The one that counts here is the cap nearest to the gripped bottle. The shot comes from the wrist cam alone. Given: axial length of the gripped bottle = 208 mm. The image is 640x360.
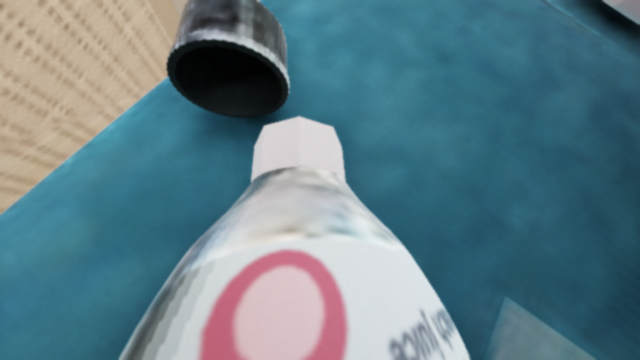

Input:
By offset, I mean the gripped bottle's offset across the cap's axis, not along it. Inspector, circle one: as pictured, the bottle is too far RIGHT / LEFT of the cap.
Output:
Right

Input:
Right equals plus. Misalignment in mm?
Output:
20.7 mm

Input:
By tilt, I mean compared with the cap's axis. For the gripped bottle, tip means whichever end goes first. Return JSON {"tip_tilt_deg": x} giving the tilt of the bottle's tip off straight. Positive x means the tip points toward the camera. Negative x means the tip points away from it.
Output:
{"tip_tilt_deg": -9}

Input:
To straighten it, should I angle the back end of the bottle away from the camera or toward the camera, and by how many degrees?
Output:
Away from the camera, 9 degrees

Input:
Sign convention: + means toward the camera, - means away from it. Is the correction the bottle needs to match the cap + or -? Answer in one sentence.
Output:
The correction is +.

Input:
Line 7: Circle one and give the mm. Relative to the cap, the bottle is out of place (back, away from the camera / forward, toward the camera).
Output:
Back, away from the camera, 7.1 mm

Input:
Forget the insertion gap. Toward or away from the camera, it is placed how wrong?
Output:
Too far away from the camera
